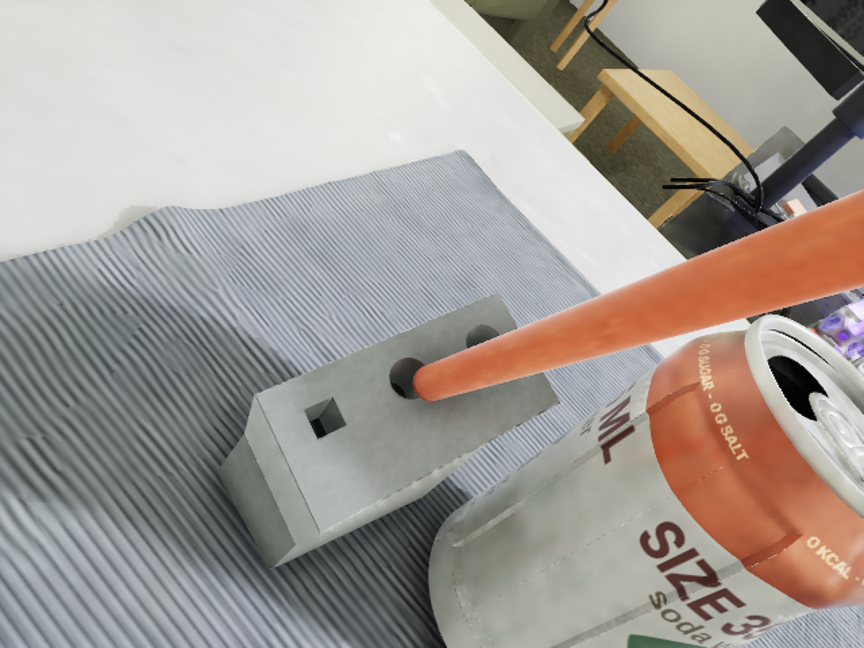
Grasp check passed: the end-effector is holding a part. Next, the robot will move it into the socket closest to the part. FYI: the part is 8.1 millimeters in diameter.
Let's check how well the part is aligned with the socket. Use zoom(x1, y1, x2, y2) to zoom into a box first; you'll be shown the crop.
zoom(360, 300, 500, 440)
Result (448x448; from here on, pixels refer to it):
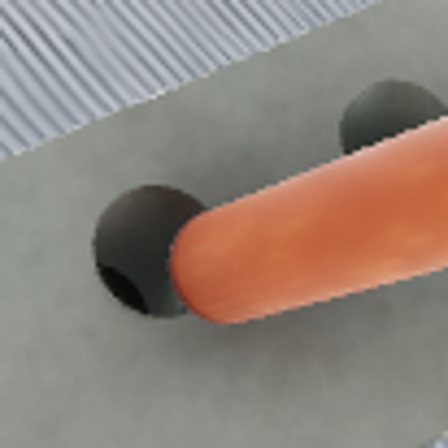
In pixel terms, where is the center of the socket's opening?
(160, 250)
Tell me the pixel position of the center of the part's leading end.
(219, 268)
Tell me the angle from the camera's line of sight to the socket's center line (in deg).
23.2°
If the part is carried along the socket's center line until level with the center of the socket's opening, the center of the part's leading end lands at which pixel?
(216, 271)
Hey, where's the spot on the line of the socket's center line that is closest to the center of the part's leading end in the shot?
(163, 247)
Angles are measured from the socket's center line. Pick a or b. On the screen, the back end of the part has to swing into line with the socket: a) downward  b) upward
b
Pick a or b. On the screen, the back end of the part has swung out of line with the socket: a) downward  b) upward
a
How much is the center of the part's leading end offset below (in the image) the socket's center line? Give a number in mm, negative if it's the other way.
1.1
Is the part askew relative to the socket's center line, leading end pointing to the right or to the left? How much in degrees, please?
left, 4.8°
